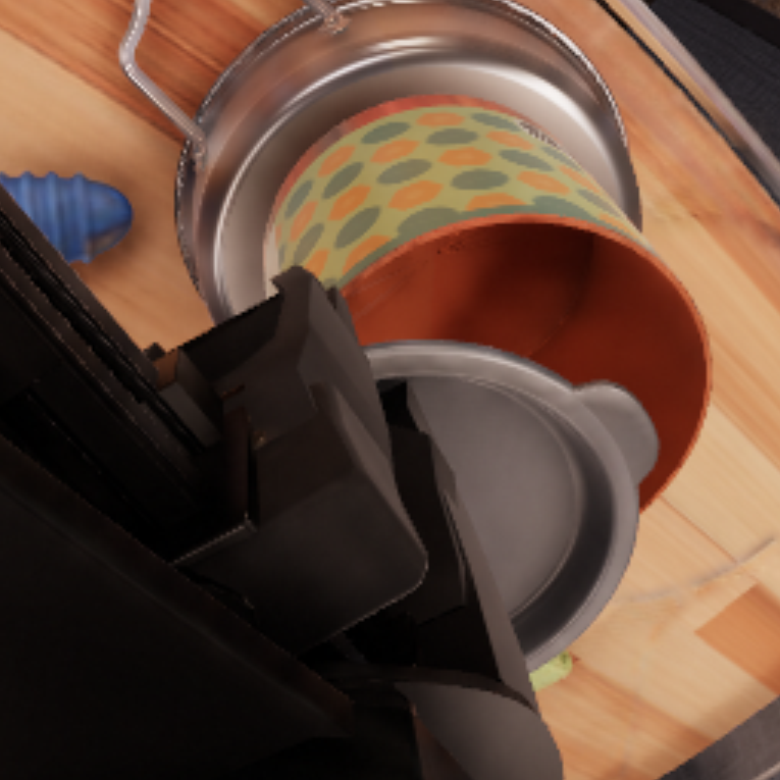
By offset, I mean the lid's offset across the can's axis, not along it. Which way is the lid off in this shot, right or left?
It's off to the left.
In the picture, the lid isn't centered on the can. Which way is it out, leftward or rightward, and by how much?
Leftward, 18.7 mm
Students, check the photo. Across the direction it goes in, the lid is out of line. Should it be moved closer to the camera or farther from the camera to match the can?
Closer
